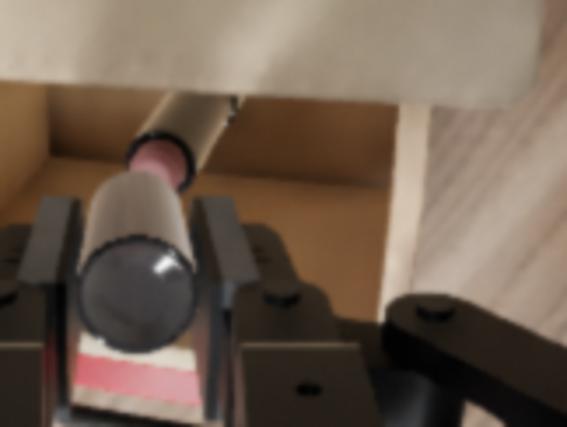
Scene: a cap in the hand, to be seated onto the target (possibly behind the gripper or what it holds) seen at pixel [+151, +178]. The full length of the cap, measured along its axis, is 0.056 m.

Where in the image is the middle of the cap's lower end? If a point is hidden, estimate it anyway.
(135, 216)
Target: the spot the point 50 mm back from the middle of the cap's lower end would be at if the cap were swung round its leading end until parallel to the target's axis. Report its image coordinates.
(41, 352)
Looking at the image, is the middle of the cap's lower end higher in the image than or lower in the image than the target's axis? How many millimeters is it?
Lower, 3 mm
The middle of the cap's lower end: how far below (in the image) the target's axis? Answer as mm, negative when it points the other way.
3
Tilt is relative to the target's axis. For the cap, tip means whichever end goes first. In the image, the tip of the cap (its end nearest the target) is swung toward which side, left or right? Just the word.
left
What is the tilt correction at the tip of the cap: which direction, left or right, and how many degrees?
Right, 16°
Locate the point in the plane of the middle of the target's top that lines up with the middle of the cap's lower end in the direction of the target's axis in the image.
(152, 190)
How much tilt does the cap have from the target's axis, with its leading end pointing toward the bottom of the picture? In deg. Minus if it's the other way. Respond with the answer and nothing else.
15
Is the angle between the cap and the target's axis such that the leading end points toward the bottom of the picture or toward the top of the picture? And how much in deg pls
Down, 15 degrees
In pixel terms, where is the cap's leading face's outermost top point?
(136, 170)
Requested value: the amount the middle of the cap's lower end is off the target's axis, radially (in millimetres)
3 mm
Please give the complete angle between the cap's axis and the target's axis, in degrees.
23 degrees
